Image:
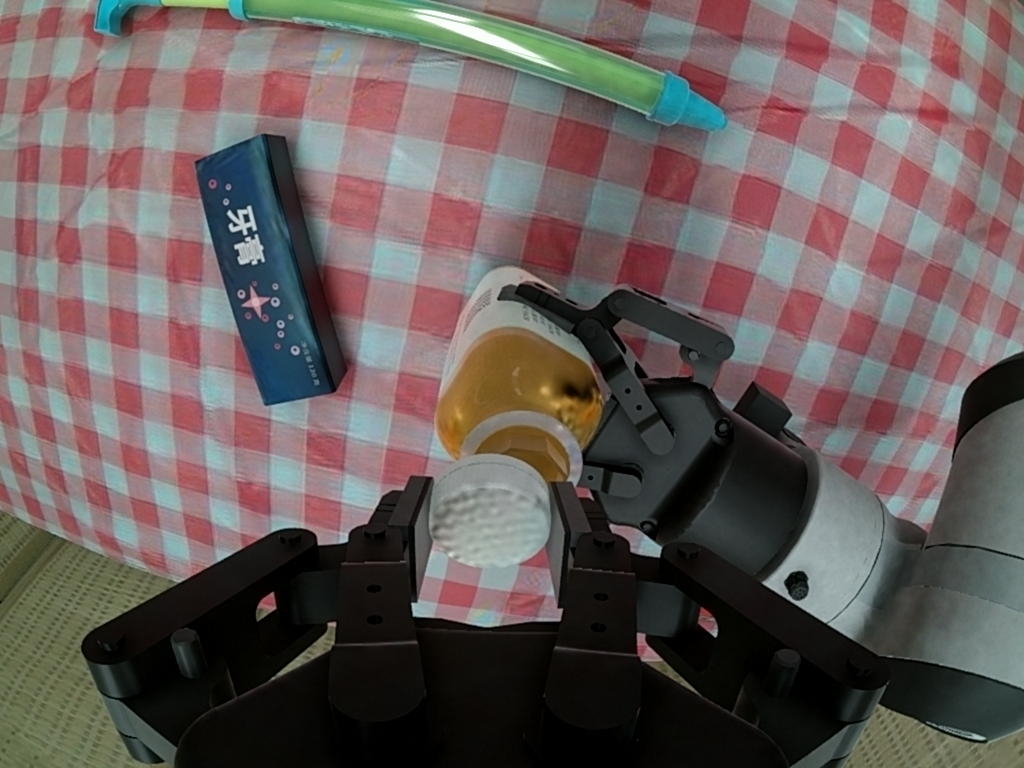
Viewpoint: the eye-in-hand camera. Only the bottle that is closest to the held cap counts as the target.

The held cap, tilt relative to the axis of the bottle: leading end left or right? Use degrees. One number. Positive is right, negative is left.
0
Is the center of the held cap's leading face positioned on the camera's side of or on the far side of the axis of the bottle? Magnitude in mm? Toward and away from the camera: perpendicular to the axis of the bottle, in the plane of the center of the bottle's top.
2.1 mm to the camera's side
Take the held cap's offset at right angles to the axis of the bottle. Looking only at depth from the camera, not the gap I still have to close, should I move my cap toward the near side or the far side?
Toward the far side.
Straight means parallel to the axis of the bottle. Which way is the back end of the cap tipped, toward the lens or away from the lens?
Away from the lens
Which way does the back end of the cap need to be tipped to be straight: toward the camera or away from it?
The back end needs to be tipped toward the camera.
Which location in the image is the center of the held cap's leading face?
(490, 499)
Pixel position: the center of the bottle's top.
(521, 486)
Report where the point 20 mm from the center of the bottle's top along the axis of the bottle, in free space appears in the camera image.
(523, 526)
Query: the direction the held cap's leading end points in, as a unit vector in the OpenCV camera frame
[-0.01, -0.50, 0.87]
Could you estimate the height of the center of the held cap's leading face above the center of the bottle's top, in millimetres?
9.7
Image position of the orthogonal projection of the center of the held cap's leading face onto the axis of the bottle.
(522, 505)
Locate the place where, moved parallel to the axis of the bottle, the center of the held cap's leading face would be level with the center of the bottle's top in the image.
(491, 481)
